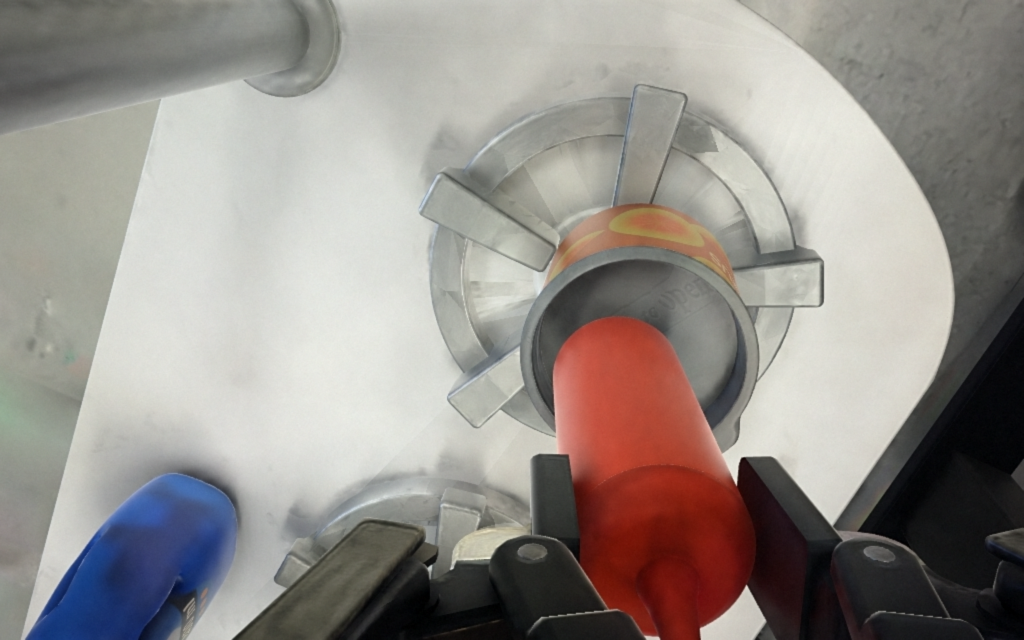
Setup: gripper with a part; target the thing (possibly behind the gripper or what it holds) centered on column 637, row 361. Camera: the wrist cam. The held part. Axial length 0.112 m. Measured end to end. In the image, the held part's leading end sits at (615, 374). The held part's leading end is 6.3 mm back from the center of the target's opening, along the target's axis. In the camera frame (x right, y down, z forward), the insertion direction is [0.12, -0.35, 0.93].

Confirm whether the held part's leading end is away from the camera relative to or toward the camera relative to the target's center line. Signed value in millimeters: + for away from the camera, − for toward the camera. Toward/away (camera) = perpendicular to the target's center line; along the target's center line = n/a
1.2
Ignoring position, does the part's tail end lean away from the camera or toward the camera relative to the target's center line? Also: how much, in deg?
toward, 1 degree
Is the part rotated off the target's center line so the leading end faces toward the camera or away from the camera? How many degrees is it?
away, 1 degree
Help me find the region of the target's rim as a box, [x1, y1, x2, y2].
[533, 260, 744, 453]
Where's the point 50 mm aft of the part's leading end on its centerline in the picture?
(637, 462)
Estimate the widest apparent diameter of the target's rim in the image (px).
212 px
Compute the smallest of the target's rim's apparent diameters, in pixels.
193 px
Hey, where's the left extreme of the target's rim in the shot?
(532, 361)
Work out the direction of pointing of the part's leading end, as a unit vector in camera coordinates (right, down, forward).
[0.02, -0.32, 0.95]
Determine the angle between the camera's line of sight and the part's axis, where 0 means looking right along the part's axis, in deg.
23 degrees
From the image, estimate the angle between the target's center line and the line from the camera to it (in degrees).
23 degrees
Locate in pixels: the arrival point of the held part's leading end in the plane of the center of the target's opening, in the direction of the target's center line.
(615, 364)
